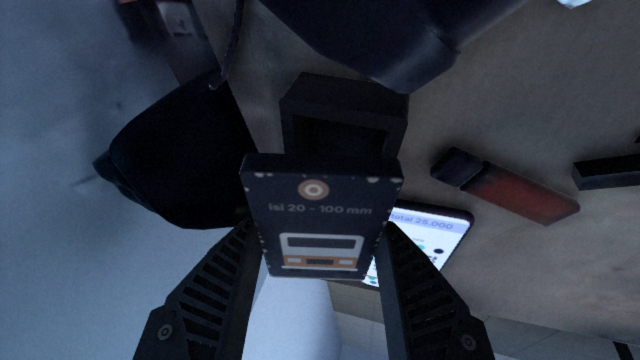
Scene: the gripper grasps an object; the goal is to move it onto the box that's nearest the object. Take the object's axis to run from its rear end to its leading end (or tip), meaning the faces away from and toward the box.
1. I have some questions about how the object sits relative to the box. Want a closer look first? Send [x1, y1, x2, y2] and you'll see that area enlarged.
[170, 0, 530, 360]
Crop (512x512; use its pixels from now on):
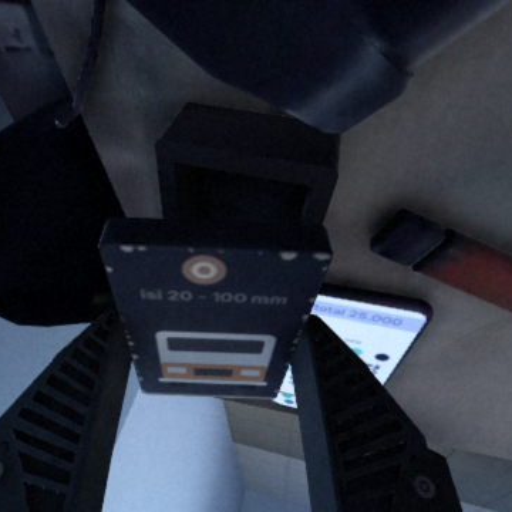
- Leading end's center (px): (212, 319)
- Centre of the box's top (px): (233, 255)
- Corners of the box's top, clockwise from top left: (152, 136), (342, 169), (286, 333), (171, 304)
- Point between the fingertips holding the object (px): (212, 320)
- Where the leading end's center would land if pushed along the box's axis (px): (232, 259)
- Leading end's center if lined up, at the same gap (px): (213, 316)
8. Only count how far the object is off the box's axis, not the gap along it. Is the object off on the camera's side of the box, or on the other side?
the other side
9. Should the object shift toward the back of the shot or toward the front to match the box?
Toward the front
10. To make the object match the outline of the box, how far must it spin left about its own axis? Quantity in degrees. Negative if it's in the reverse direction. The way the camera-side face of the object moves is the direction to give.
0
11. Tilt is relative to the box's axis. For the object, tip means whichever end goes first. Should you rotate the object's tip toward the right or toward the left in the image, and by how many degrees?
Toward the right, 14°
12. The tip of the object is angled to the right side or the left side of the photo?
It is angled to the left side.
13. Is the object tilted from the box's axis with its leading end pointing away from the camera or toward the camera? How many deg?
Away, 3°
